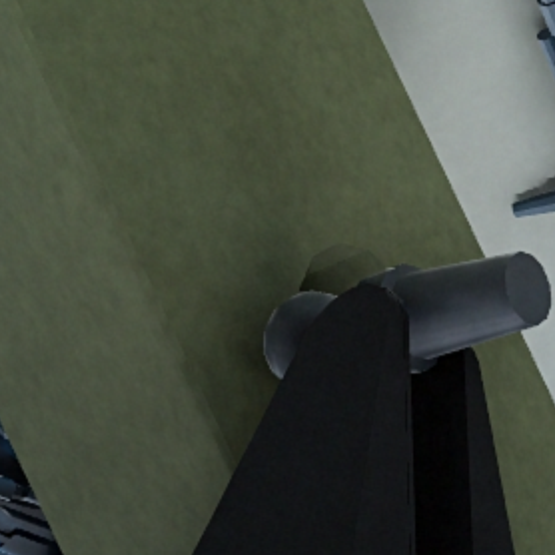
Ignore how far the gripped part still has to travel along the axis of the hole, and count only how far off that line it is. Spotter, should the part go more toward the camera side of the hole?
No
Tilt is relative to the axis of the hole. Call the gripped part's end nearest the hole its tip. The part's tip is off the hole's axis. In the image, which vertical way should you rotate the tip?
Down
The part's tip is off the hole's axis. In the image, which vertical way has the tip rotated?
Up
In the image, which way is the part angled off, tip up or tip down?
Tip up
